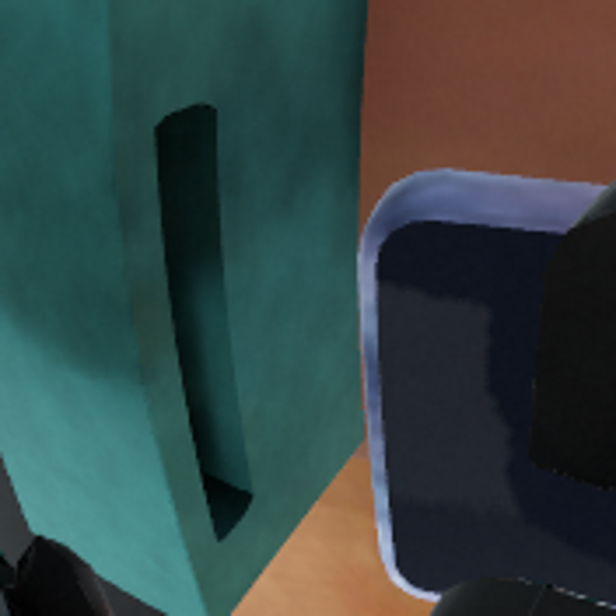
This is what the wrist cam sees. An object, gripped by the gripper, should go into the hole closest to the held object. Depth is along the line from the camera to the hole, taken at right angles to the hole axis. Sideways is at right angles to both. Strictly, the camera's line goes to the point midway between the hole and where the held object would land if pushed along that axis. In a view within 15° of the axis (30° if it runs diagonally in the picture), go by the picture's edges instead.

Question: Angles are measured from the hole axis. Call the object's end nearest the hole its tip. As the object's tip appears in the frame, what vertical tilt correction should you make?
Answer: Tip tilted up
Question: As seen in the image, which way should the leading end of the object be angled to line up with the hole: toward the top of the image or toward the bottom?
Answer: top
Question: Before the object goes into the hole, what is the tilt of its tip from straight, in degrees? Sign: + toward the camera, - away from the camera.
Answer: +11°
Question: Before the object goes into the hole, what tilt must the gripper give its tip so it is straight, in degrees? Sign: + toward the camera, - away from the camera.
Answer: -11°
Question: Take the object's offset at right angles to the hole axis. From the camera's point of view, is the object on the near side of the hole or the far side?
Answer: The far side.
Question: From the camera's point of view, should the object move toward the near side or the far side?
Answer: Toward the near side.
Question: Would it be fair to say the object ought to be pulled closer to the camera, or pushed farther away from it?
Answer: pulled
